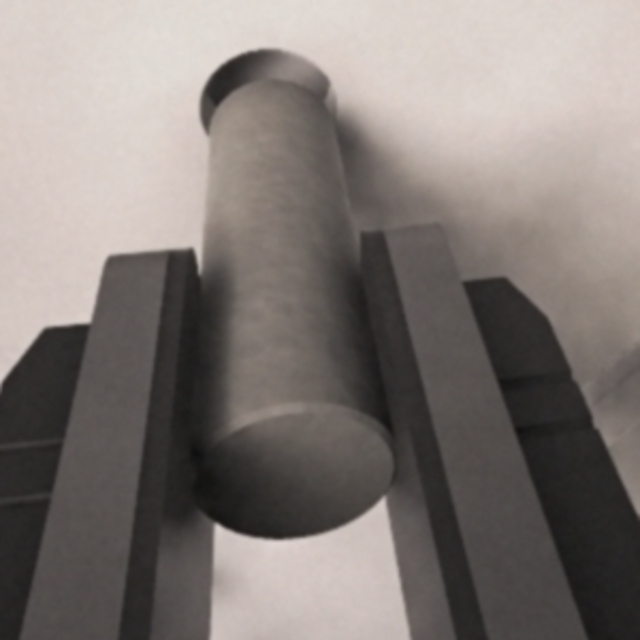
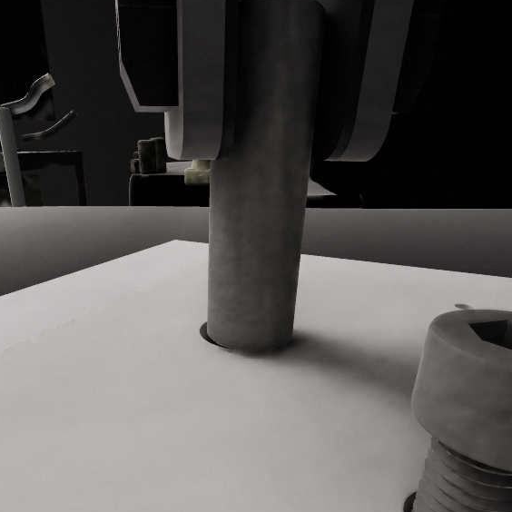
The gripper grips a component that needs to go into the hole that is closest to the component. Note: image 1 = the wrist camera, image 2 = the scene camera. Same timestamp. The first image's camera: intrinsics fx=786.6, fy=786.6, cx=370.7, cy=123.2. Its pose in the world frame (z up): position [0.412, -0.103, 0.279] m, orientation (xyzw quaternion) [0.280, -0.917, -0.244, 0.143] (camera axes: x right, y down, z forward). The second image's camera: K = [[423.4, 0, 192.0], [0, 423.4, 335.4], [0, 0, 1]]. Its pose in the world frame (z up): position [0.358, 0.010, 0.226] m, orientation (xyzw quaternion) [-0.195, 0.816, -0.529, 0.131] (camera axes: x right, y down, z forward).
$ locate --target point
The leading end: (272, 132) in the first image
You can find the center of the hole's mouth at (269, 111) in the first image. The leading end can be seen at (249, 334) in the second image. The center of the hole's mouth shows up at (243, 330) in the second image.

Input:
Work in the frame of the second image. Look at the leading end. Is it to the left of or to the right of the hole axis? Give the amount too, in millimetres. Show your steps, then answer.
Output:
Leading end at (249, 334), hole at (243, 330)
Gap along the axis ≈ 0.4 mm
Pushed straight in, it lands at (248, 336)
Its miss has a component of 5.3 px right
Scale that way ≈ 5.34 px/mm
Offset = 5.3 / 5.34 = 1.0 mm
Answer: 1.0 mm right
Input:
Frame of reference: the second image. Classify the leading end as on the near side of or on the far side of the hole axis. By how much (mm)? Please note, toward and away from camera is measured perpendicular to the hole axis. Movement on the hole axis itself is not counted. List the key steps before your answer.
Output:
The second image: leading end at (249, 334), hole at (243, 330)
The first image: leading end at (272, 132), hole at (269, 111)
Let g be the gap along the axis, d the offset away from the second image's camera, and s the offset to the right in the second image
s ≈ 1.0 mm
In the second image it looks -0.7 mm out along the axis: 0.92 g + 0.39 d = -0.7
In the first image it looks 2.7 mm out along the axis: 0.51 g - 0.83 d + 0.21 s = 2.7
Solving: g = 0.4 mm, d = -2.8 mm
Answer: 2.8 mm to the near side
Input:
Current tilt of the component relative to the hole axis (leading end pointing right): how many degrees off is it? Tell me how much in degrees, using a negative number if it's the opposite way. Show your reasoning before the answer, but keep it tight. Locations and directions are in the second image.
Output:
Leading end at (249, 334)
30 mm back along its center line: (259, 159)
If it were straight, that would be at (257, 159)
The difference has a component of 1.8 px right
At about 6.43 px/mm, that's 1.8 / 6.43 = 0.3 mm
Its rear end leans asin(0.3 / 30) = 1° that way, so its leading end points left
Answer: -1
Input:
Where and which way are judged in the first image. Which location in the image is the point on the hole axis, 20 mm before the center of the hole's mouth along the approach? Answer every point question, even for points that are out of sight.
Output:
(272, 210)
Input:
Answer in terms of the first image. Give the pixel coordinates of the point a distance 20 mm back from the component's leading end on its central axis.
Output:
(279, 231)
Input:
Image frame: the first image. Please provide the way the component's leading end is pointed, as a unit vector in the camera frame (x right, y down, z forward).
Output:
[-0.14, -0.51, 0.85]
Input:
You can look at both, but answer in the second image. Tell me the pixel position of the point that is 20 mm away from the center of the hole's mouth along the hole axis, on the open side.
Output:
(248, 224)
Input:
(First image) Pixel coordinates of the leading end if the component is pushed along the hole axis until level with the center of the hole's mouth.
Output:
(272, 130)
